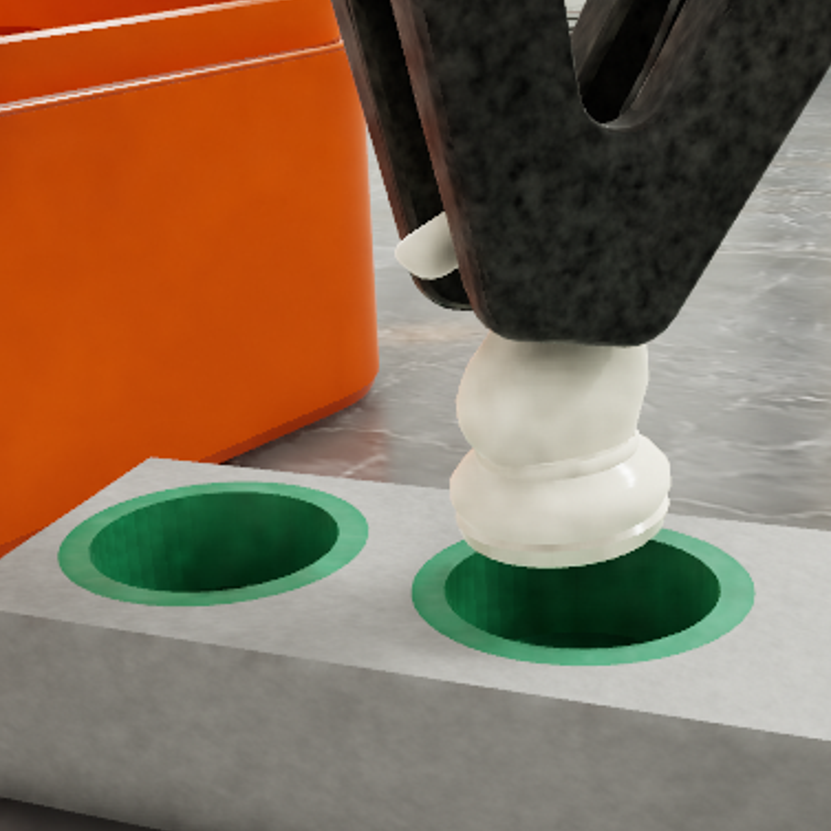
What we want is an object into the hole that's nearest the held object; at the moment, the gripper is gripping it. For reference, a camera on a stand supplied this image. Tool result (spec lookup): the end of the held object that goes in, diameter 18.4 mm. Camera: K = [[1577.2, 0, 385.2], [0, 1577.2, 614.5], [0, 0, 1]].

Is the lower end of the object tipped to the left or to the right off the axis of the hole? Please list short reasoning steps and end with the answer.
Lower end at (562, 526)
10 mm back along its center line: (554, 415)
If it were straight, that would be at (562, 414)
The difference has a component of 8.1 px to the left
At about 12.23 px/mm, that's 8.1 / 12.23 = 0.7 mm
Its top leans asin(0.7 / 10) = 4° that way, so its lower end points to the right
Final answer: right
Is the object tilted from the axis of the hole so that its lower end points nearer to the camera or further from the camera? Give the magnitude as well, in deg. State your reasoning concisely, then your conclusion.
If it were straight, the object would be seen about 67° from end-on
It's seen about 66° from end-on
Its top leans 67 - 66 = 1° nearer to the camera, so its lower end points further from the camera
Final answer: 1° further
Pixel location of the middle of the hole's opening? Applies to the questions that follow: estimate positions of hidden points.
(580, 585)
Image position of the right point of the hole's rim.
(720, 585)
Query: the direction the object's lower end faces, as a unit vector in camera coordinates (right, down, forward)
[0.12, 0.89, 0.45]
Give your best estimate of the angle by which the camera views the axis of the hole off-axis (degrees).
65
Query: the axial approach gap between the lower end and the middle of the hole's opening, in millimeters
5.6
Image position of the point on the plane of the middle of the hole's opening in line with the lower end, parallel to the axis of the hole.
(562, 585)
